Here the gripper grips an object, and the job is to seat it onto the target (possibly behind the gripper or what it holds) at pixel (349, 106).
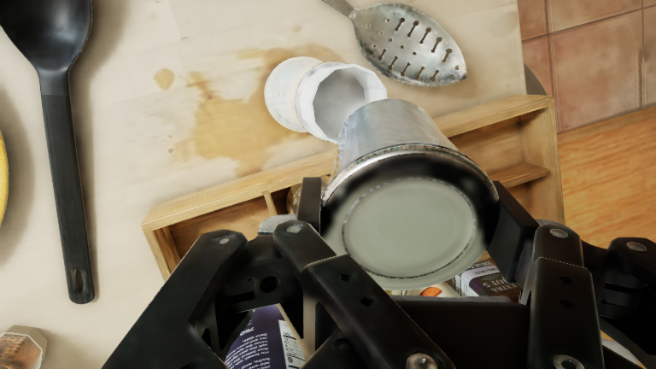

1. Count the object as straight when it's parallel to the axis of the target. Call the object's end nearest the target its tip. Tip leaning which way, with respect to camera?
Away from the camera.
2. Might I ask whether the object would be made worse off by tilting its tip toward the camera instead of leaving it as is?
No
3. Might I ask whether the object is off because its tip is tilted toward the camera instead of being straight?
No
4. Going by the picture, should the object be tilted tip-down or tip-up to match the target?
tip-down
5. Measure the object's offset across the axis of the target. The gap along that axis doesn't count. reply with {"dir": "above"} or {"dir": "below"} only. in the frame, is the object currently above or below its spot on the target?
{"dir": "below"}
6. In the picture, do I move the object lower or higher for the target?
Move it higher in the picture.
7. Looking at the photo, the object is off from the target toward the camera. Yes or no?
No
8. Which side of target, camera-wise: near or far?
Far.
